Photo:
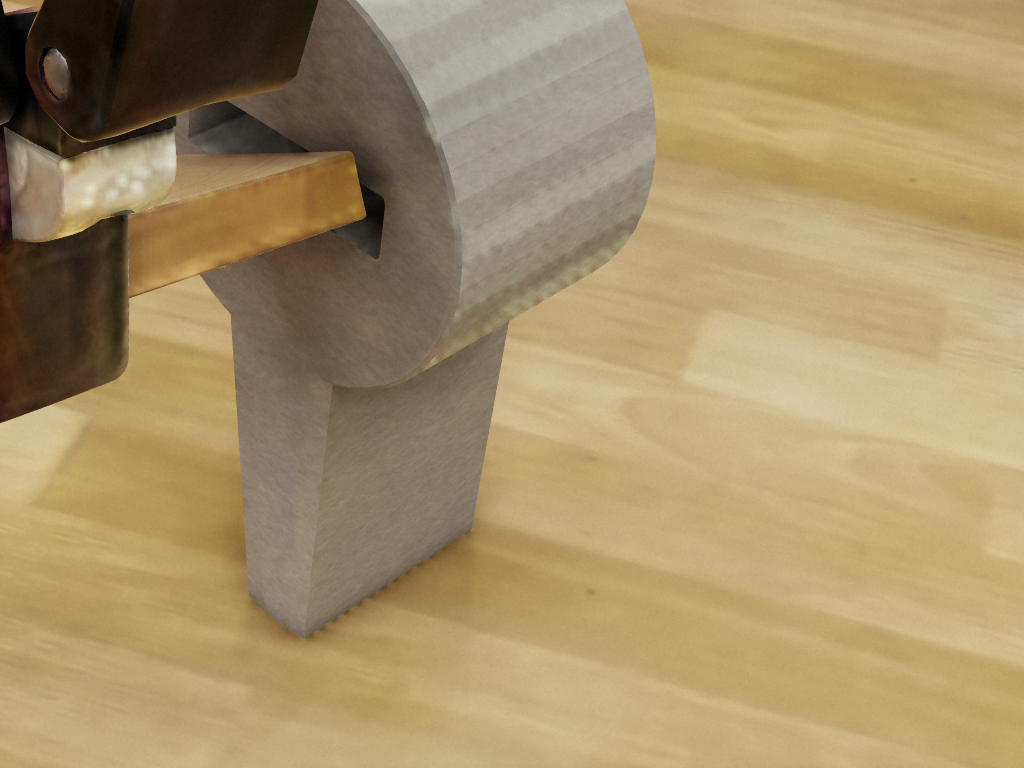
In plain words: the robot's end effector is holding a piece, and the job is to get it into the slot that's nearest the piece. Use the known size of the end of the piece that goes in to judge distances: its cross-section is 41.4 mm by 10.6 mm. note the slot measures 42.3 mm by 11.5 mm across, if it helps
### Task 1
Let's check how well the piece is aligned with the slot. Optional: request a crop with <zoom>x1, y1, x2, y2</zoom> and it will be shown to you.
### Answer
<zoom>110, 0, 560, 450</zoom>
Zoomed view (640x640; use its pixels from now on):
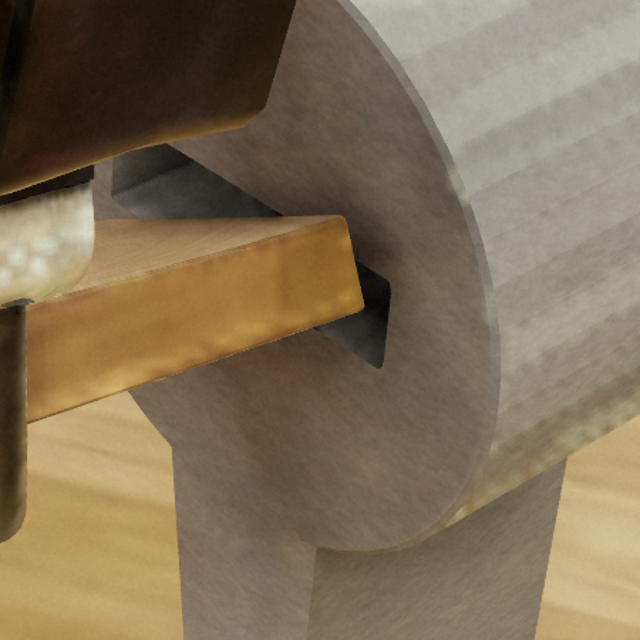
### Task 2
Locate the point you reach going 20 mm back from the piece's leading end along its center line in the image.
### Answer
(79, 308)
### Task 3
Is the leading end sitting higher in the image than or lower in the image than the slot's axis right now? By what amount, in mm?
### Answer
Lower, 1.4 mm
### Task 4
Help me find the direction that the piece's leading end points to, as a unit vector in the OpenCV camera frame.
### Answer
[0.68, -0.29, 0.67]
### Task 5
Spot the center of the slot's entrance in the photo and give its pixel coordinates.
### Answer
(245, 239)
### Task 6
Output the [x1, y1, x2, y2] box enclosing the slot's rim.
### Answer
[110, 107, 391, 376]
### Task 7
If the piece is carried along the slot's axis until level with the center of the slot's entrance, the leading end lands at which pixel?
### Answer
(265, 245)
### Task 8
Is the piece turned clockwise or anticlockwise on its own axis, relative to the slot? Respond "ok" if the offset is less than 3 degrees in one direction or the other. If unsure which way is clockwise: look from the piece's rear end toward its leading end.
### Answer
Anticlockwise
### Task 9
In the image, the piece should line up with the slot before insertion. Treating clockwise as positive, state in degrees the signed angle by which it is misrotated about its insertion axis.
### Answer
-27°
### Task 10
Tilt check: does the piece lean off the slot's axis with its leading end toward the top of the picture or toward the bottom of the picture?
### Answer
Down
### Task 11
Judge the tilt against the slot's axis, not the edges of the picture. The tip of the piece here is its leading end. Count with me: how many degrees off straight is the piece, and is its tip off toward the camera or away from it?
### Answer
4 degrees, away from the camera.
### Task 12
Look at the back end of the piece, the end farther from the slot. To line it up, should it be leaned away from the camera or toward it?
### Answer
Away
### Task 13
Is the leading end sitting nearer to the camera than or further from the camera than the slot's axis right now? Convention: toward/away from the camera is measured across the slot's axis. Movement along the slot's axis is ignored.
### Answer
Nearer
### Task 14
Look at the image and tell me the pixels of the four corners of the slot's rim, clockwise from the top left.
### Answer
(110, 107), (391, 282), (385, 376), (111, 199)
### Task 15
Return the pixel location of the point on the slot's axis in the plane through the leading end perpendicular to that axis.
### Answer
(214, 254)
